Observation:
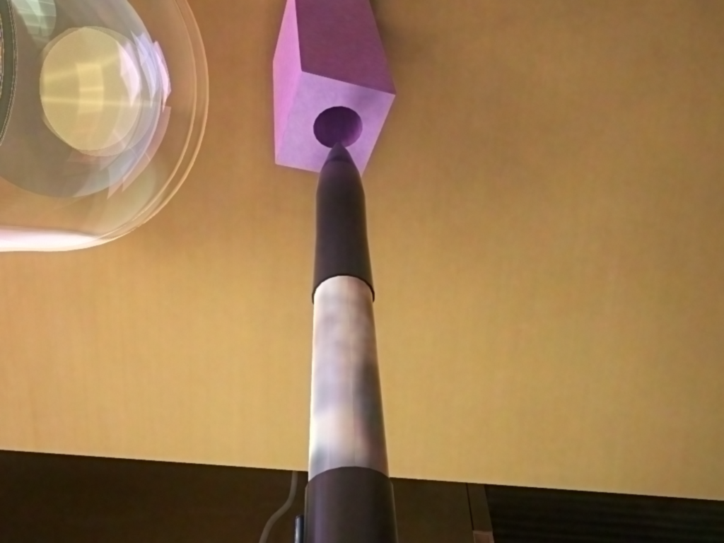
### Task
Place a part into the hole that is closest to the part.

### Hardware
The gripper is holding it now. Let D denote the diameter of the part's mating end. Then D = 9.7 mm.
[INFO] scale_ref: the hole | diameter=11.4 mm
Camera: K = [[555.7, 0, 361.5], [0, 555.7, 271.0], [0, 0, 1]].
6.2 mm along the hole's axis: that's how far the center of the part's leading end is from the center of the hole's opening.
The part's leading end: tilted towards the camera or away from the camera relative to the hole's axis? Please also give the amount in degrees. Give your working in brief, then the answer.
Leading end at (338, 144)
50 mm back along its center line: (343, 295)
If it were straight, that would be at (365, 324)
The difference has a component of 28.9 px towards the camera
At about 3.78 px/mm, that's 28.9 / 3.78 = 7.6 mm
Its tail end leans asin(7.6 / 50) = 9° that way, so its leading end points away from the camera
Answer: 9° away

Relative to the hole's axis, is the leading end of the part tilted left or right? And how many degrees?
3° right

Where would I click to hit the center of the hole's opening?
(338, 128)

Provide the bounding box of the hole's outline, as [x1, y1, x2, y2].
[313, 106, 362, 148]

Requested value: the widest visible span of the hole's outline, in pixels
49

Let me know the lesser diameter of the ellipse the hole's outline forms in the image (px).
42

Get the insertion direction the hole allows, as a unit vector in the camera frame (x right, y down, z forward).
[-0.12, -0.74, 0.66]

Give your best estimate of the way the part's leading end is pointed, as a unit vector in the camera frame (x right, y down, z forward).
[-0.05, -0.64, 0.76]

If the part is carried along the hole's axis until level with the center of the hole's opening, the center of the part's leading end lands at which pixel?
(336, 128)

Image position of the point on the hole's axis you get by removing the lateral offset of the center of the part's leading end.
(340, 144)
